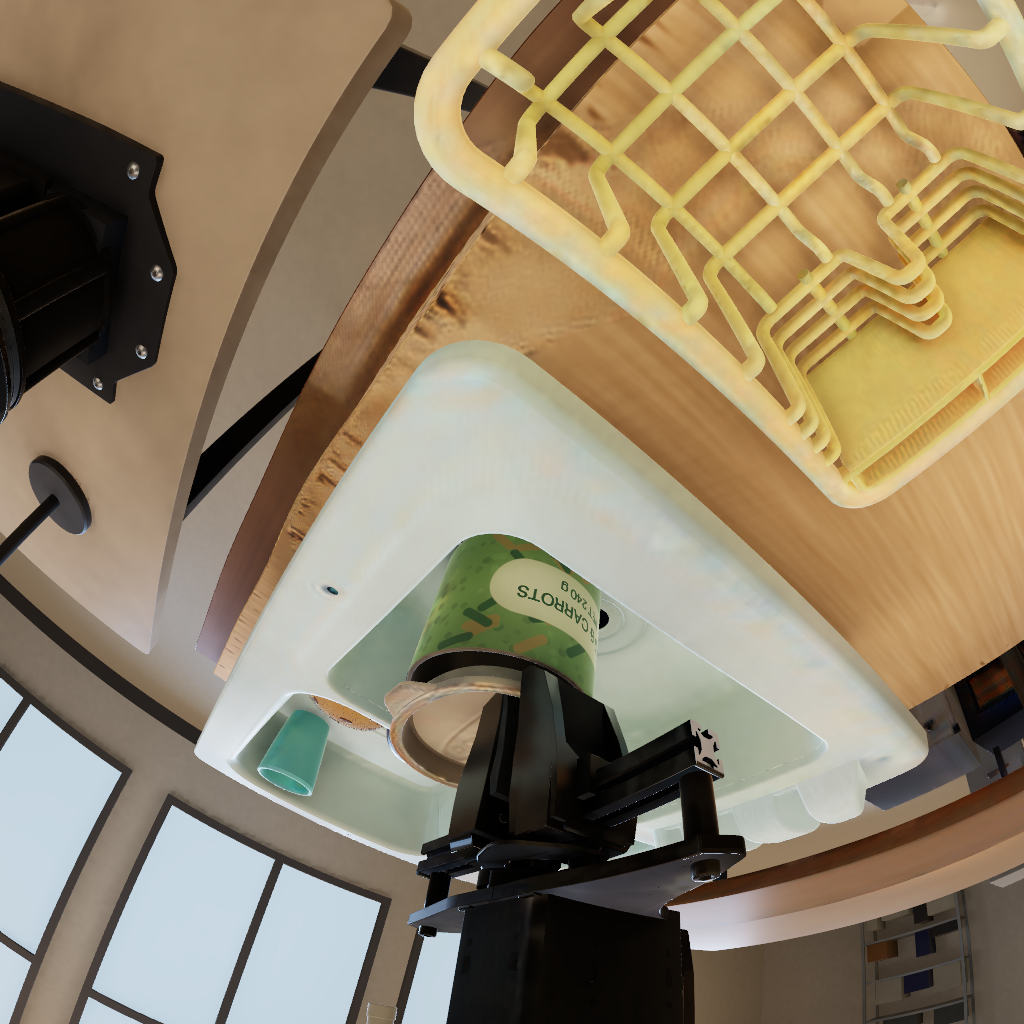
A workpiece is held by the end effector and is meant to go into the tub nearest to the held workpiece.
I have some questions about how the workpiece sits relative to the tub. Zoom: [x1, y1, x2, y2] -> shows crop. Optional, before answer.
[350, 540, 680, 870]
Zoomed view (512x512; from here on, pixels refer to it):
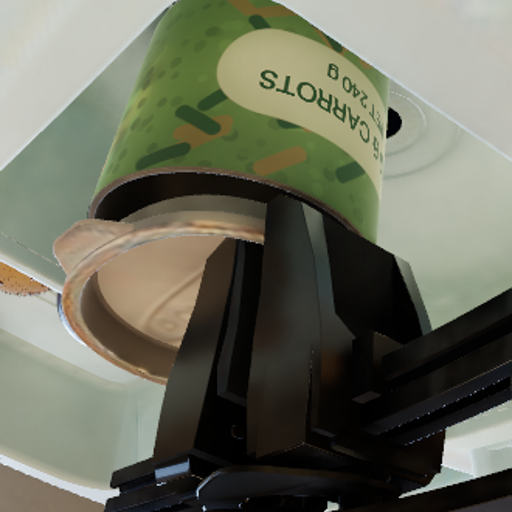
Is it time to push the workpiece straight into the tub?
No. Tilt the workpiece's tail end 4.8° to the left and 7.4° further from the camera, pivoting on its leading end. Then push it straight in.
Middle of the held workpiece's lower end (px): (219, 284)
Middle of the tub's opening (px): (227, 256)
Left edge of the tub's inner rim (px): (93, 223)
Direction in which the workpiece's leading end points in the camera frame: [0.07, -0.52, 0.85]
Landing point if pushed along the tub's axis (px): (225, 256)
